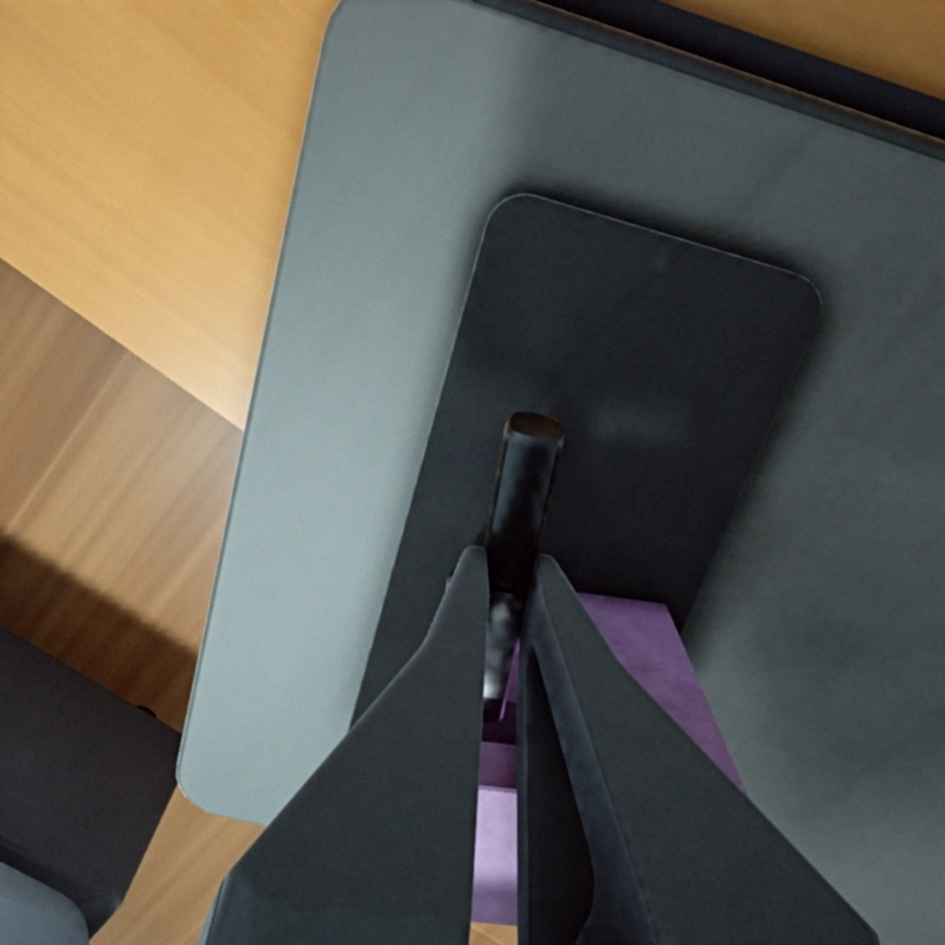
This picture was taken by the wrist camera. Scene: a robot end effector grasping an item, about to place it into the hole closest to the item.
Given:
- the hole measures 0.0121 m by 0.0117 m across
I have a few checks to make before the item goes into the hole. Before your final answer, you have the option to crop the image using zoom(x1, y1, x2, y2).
zoom(370, 550, 630, 810)
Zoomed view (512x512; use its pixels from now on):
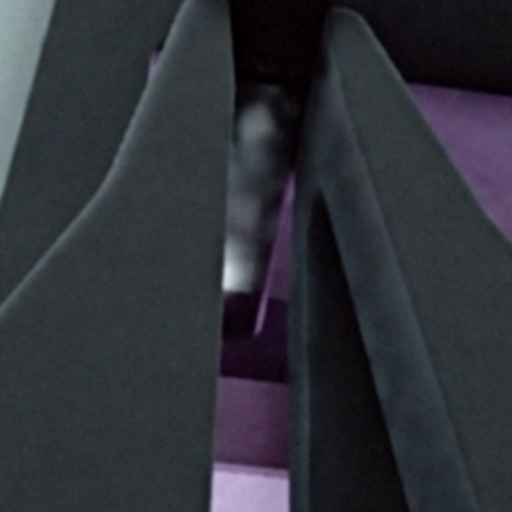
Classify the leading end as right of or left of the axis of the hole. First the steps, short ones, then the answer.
Leading end at (217, 308), hole at (250, 336)
Gap along the axis ≈ 1.2 mm
Pushed straight in, it lands at (215, 318)
Its miss has a component of 37.7 px left
Scale that way ≈ 10.44 px/mm
Offset = 37.7 / 10.44 = 3.6 mm
Answer: Left
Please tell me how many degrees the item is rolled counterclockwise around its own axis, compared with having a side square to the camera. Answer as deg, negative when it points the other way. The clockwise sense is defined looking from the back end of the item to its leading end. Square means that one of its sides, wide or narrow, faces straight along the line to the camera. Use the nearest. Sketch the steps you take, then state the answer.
Across its leading end, its midline runs from (174, 299) to (261, 316)
Square to the camera, that would run from (174, 298) to (261, 317)
So it's rolled about 2° counterclockwise
Answer: 2
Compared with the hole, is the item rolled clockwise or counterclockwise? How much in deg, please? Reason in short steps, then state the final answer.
Across its leading end, its midline runs from (174, 299) to (261, 316)
Matched to the hole, that would run from (174, 303) to (261, 312)
So it's rolled about 6° clockwise
Answer: Clockwise, 6°
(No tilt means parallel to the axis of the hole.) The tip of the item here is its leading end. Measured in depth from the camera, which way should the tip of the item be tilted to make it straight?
Toward the camera
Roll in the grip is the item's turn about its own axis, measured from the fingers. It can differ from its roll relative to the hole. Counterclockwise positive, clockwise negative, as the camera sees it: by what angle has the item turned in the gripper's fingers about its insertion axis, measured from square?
-6°
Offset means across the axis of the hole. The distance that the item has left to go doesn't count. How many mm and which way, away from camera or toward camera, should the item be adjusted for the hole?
1.5 mm toward the camera.
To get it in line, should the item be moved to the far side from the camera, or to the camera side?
To the camera side, 1.5 mm.
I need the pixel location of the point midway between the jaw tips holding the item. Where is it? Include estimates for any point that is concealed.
(263, 50)
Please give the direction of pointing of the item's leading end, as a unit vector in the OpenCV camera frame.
[-0.13, 0.85, 0.51]
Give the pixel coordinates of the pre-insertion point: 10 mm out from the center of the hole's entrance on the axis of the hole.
(267, 250)
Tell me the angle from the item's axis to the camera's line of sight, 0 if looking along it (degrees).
43°
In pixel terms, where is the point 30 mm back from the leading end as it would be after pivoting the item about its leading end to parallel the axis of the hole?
(267, 36)
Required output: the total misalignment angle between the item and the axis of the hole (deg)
9°
